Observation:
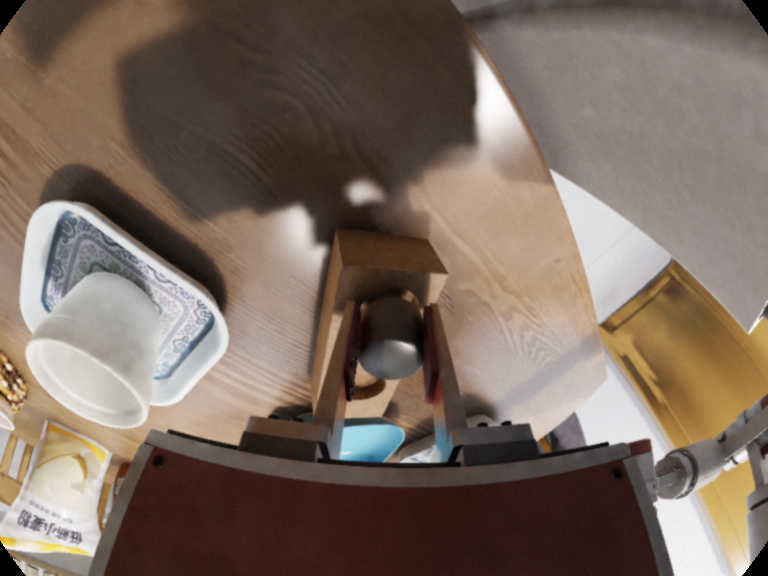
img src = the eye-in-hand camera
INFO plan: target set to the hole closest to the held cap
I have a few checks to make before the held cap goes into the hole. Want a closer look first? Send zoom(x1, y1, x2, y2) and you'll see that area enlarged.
zoom(330, 260, 460, 390)
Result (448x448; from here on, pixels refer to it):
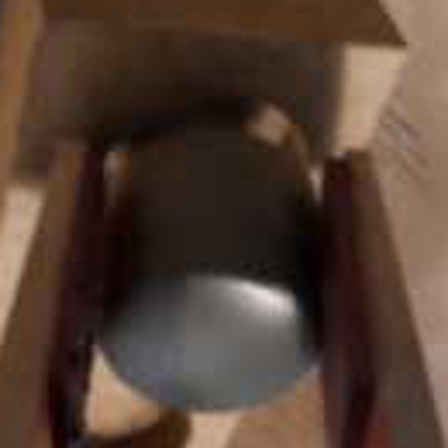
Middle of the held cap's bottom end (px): [213, 211]
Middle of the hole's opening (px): [203, 179]
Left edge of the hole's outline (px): [102, 210]
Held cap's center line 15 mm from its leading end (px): [211, 285]
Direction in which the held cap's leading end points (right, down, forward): [0.03, -0.60, 0.80]
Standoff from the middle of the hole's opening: 7.2 mm
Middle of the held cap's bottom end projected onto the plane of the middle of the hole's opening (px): [202, 178]
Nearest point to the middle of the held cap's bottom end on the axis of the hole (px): [214, 212]

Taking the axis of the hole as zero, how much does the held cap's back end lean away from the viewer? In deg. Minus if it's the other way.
-5

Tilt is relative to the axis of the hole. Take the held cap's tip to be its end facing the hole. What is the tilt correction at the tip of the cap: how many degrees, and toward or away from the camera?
5° toward the camera

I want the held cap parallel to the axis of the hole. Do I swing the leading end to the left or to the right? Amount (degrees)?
12 deg left

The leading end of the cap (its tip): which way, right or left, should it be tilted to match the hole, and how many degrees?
Left, 12°
